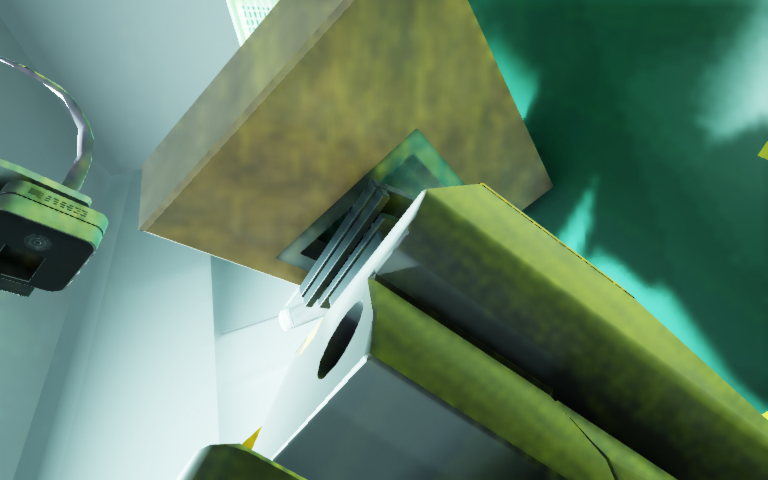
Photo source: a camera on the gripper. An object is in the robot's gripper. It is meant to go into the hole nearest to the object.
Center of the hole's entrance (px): [396, 235]
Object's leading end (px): [391, 253]
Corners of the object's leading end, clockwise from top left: [371, 177], [478, 222], [405, 305], [298, 287]
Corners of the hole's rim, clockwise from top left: [299, 253], [412, 152], [476, 220], [386, 291]
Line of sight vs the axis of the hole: 53°
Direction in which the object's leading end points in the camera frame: [-0.33, -0.65, 0.68]
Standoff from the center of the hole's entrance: 7 mm
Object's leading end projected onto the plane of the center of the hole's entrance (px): [383, 238]
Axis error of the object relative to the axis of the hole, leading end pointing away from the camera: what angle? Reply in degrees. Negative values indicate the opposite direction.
5
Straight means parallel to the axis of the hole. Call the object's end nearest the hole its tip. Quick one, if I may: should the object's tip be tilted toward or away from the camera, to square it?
Toward
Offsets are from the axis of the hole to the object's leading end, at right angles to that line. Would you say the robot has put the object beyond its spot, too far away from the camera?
No
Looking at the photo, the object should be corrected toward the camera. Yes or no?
No
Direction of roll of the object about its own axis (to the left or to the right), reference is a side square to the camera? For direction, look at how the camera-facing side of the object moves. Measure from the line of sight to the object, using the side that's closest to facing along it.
Left
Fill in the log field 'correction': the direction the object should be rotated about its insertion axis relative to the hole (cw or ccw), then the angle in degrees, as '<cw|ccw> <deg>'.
cw 16
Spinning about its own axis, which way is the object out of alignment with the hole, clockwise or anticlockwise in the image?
It's out anticlockwise.
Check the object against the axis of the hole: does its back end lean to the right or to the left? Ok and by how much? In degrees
Left, 1°
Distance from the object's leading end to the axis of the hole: 5 mm
